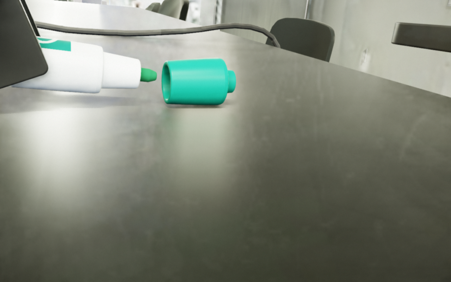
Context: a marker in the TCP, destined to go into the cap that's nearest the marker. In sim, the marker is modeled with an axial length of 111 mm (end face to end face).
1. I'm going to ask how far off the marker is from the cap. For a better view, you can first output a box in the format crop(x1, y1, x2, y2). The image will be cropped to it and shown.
crop(30, 0, 210, 180)
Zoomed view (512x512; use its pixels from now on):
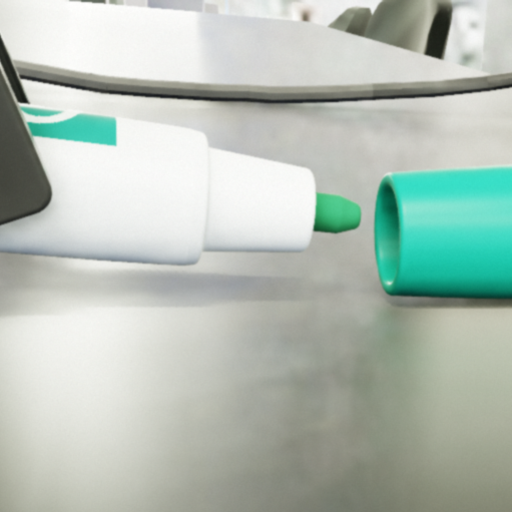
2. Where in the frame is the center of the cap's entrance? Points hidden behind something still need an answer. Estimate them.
(387, 234)
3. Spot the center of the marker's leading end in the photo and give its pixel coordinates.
(359, 216)
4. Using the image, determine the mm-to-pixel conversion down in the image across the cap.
7.3
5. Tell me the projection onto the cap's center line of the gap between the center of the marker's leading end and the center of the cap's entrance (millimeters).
4.1 mm
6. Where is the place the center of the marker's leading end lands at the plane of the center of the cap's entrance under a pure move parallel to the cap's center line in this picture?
(388, 217)
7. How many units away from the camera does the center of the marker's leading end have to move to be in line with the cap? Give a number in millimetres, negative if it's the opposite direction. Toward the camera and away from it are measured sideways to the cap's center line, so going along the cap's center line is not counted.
0.6
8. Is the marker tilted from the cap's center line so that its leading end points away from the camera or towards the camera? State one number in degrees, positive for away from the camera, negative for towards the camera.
1
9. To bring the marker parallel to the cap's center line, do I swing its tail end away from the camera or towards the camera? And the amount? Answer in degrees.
Away, 1 degree
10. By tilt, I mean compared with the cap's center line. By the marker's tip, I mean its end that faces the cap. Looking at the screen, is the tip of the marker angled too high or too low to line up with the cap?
Too low
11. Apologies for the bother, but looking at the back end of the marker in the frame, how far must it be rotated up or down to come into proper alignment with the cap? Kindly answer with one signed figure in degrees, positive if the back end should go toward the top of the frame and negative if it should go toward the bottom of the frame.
-5°
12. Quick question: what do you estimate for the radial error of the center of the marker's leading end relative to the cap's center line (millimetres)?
2.4 mm
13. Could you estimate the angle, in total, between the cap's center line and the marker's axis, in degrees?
5 degrees
